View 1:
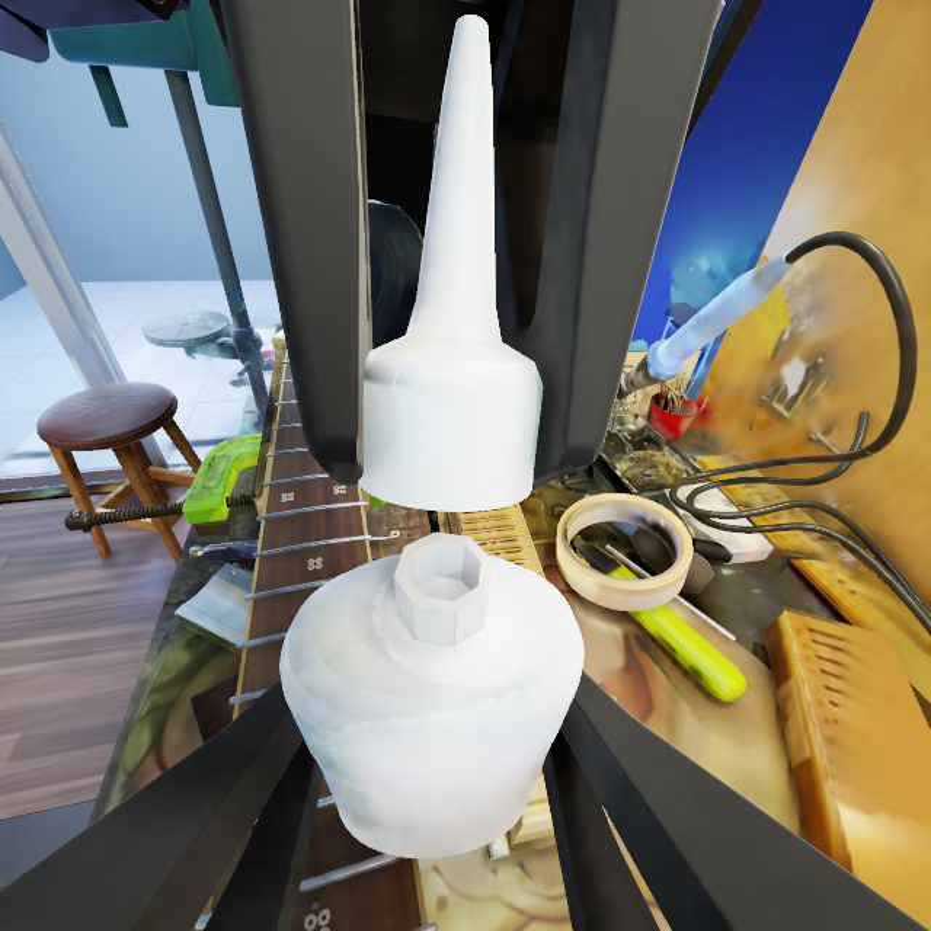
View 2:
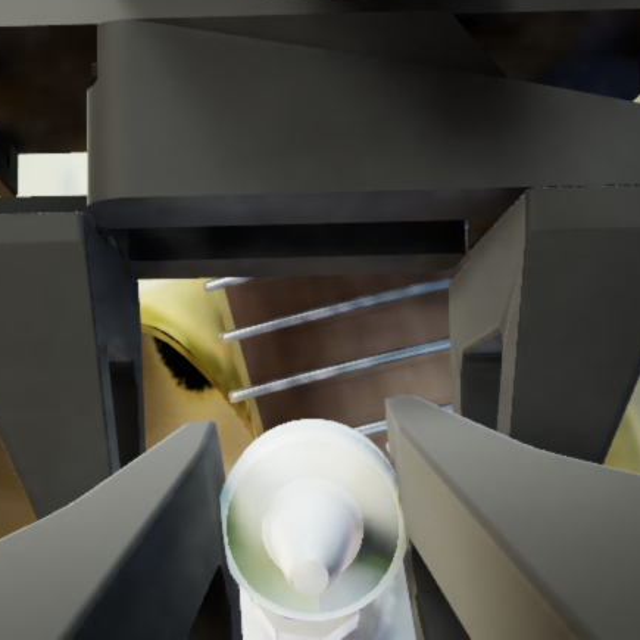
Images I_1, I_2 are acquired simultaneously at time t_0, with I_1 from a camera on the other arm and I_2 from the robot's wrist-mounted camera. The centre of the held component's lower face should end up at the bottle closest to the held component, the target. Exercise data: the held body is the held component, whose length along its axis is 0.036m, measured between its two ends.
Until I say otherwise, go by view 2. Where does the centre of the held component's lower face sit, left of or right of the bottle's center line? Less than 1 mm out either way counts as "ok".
ok
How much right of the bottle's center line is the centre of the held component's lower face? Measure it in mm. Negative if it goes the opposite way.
0.3
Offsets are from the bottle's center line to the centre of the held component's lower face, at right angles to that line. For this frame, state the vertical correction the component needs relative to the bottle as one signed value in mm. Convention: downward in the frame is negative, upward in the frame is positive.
-2.4 mm
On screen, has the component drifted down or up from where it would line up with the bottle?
Up
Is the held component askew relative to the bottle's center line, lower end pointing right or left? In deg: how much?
2° right
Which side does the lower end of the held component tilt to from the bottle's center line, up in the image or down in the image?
up
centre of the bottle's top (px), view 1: (444, 568)
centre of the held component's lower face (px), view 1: (445, 479)
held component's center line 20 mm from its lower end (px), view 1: (458, 251)
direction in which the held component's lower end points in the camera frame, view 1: [-0.07, 0.96, 0.27]
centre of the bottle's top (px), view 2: (308, 577)
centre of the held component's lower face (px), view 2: (313, 508)
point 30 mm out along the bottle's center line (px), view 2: (312, 492)
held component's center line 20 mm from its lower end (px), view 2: (311, 542)
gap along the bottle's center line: 16.8 mm
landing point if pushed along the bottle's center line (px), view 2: (310, 554)
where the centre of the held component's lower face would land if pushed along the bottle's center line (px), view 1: (442, 585)
